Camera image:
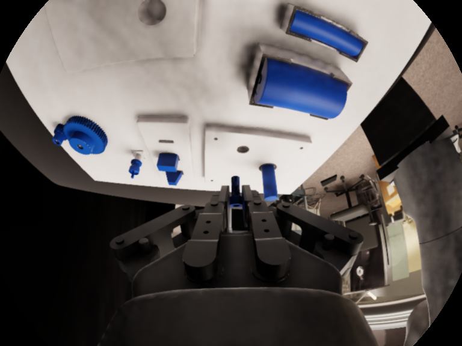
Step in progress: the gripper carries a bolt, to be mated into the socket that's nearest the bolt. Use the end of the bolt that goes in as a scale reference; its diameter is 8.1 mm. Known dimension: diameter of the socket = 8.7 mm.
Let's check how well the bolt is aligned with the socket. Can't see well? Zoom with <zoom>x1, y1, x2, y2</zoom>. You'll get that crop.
<zoom>190, 120, 290, 220</zoom>
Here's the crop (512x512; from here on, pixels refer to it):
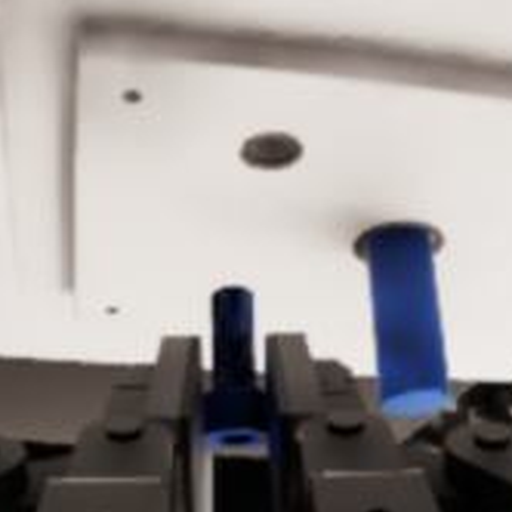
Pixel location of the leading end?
(232, 294)
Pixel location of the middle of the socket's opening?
(271, 151)
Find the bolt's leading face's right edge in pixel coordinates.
(253, 293)
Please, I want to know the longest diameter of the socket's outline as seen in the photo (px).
44 px
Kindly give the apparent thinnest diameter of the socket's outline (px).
26 px
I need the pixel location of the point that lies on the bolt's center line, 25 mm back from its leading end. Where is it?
(235, 421)
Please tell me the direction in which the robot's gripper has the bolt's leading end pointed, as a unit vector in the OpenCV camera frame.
[-0.01, -0.90, 0.44]
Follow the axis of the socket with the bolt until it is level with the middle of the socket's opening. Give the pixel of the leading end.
(230, 166)
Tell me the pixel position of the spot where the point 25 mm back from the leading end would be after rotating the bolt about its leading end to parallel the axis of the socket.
(233, 419)
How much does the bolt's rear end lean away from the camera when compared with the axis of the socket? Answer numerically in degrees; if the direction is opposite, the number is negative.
2.6
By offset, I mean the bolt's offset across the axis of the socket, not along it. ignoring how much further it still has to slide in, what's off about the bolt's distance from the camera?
it's too far
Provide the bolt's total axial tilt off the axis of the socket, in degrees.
2.7 degrees
